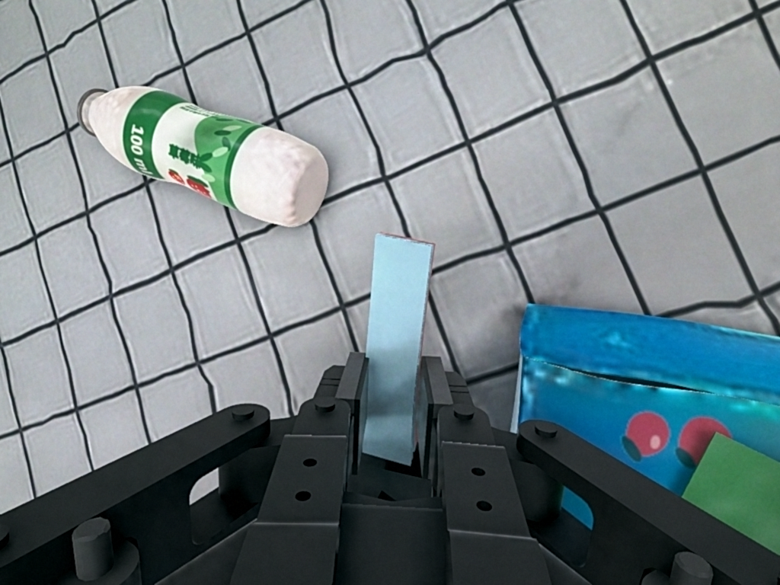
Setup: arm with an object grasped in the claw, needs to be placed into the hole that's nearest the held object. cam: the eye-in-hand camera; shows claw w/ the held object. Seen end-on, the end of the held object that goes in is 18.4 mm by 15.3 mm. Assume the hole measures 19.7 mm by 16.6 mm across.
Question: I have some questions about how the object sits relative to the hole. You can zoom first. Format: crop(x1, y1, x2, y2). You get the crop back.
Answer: crop(210, 200, 530, 520)
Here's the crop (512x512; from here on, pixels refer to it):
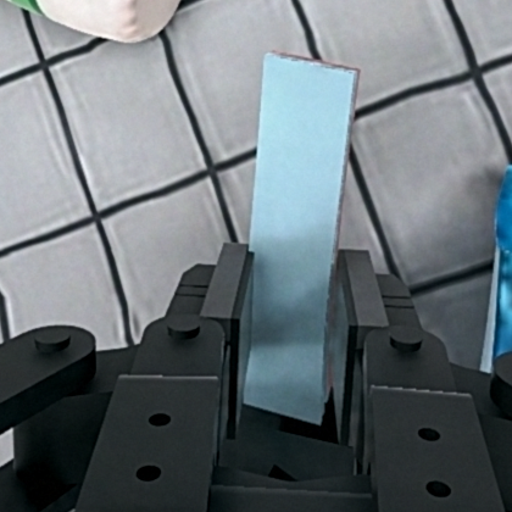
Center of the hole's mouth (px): (318, 416)
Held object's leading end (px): (290, 389)
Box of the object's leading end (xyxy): [239, 357, 338, 424]
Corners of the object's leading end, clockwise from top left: (263, 357), (338, 377), (319, 424), (239, 402)
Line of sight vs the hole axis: 58 degrees
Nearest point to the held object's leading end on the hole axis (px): (319, 401)
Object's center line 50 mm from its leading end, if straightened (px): (307, 169)
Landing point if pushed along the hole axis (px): (289, 404)

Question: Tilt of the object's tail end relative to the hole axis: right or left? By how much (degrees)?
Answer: 0 degrees

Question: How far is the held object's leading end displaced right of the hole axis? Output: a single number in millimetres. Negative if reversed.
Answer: -7

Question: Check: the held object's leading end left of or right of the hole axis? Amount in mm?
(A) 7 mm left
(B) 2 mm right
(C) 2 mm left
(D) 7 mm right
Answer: A

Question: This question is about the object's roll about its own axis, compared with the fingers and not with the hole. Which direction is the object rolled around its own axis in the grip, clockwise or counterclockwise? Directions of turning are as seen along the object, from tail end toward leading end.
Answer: Clockwise

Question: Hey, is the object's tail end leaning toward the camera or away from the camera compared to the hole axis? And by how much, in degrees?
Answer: Toward, 12 degrees

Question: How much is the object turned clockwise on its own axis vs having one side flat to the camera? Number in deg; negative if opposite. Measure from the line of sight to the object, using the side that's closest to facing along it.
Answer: 15

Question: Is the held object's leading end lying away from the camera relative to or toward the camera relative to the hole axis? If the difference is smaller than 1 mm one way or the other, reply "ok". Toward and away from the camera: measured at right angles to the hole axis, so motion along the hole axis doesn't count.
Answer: Away
